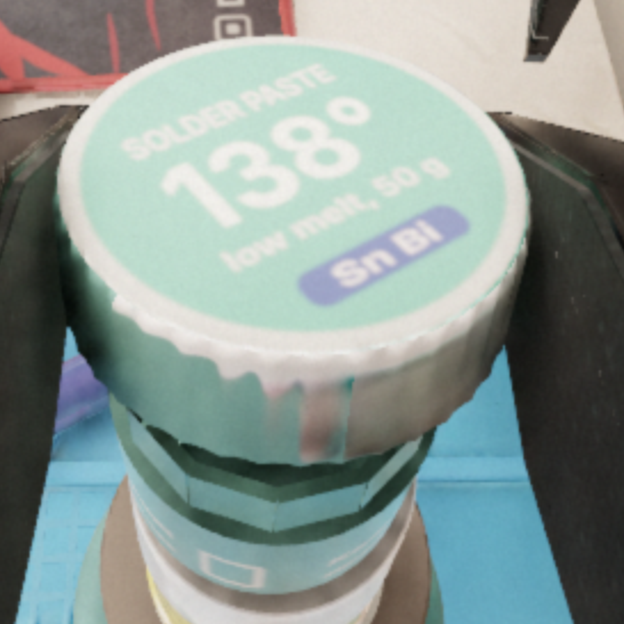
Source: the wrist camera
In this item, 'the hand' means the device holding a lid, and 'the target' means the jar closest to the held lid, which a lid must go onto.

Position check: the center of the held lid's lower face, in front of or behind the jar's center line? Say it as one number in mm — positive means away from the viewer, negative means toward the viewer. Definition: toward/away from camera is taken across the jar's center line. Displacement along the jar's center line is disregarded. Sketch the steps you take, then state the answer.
Lower end at x=284, y=272, jar at x=278, y=331
Gap along the axis ≈ 15.3 mm
Pushed straight on, it lands at x=277, y=347
Its miss has a component of 16.1 px toward the viewer
Scale that way ≈ 9.64 px/mm
Offset = 16.1 / 9.64 = 1.7 mm
=> -1.7
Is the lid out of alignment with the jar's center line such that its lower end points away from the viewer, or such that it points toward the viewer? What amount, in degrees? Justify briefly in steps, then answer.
Lower end at x=284, y=272
10 mm back along its center line: x=291, y=186
If it were straight, that would be at x=291, y=212
The difference has a component of 28.1 px away from the viewer
At about 10.74 px/mm, that's 28.1 / 10.74 = 2.6 mm
Its top leans asin(2.6 / 10) = 15° that way, so its lower end points toward the viewer
=> 15 deg toward
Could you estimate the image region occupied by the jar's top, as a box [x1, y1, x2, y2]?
[112, 189, 444, 504]
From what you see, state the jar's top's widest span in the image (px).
332
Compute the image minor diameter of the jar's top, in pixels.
306
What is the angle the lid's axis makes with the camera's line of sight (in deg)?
43
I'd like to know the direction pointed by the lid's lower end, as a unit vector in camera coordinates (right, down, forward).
[-0.03, 0.81, 0.58]
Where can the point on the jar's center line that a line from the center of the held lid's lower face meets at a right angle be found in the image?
x=286, y=255
